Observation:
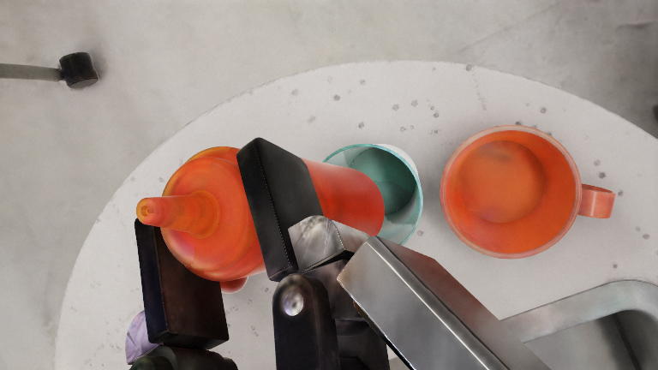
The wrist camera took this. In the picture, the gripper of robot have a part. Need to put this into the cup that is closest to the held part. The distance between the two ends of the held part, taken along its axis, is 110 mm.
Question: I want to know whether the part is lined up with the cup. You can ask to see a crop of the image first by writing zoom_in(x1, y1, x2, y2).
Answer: zoom_in(180, 10, 540, 370)
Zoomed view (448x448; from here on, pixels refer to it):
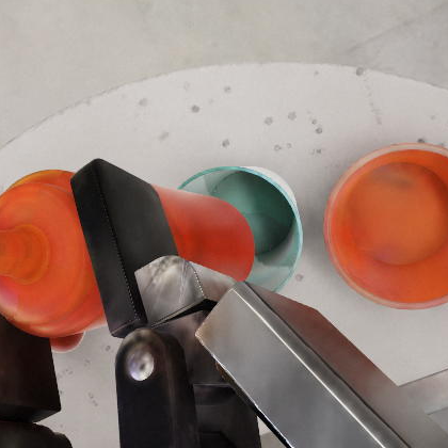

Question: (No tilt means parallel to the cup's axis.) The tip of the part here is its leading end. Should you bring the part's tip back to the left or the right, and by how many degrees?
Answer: The left, 9°

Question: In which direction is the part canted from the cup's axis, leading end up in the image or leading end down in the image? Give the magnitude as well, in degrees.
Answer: Down, 6°

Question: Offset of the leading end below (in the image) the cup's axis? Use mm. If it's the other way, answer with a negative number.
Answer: 2.3
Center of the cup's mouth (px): (228, 239)
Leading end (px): (204, 248)
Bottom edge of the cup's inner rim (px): (227, 307)
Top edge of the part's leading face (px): (206, 195)
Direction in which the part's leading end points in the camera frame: [0.36, -0.02, 0.93]
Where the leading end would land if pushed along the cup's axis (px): (208, 245)
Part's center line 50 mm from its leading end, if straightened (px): (167, 284)
